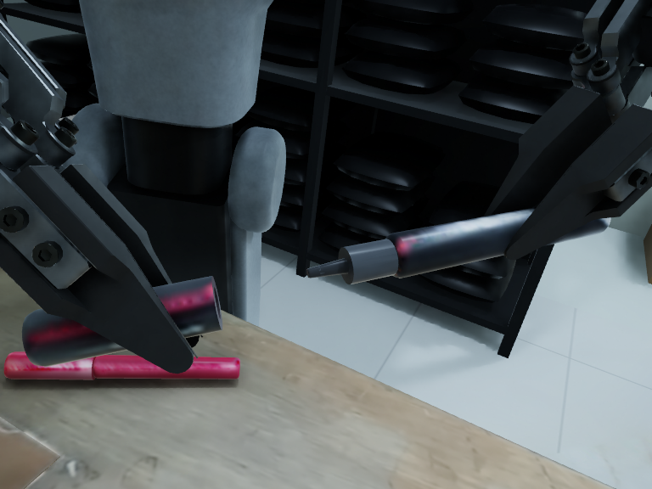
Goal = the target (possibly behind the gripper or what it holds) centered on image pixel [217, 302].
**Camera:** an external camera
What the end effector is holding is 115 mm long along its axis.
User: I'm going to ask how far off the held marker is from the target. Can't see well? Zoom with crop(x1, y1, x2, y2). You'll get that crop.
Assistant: crop(150, 140, 450, 440)
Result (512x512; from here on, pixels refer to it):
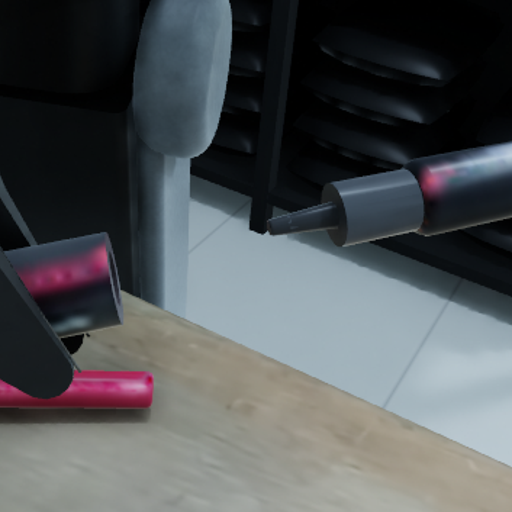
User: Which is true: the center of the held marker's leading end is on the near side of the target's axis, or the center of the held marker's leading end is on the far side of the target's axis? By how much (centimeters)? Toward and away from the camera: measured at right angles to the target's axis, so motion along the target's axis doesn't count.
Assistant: Can't tell exactly from this view: somewhere between 0.20 cm to the near side and 1.00 cm to the far side. I'd look again from closer, or from another side.
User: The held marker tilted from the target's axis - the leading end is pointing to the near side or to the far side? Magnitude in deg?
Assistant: 11 degrees to the near side
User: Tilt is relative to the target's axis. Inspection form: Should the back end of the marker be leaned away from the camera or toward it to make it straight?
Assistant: The back end should be leaned 11° toward the camera.
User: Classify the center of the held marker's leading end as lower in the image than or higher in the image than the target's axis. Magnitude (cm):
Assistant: 0.32 cm higher
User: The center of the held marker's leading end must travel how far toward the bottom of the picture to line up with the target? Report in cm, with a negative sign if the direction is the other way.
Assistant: 0.32
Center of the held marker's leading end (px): (268, 228)
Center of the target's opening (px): (114, 278)
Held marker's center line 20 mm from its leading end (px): (372, 207)
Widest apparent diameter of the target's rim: 56 px
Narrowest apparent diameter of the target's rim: 5 px
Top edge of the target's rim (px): (109, 250)
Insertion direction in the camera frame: [-0.97, 0.18, -0.14]
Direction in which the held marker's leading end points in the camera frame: [-0.93, 0.17, -0.33]
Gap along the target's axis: 2.68 cm
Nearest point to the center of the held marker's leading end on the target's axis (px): (275, 246)
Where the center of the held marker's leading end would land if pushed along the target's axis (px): (114, 258)
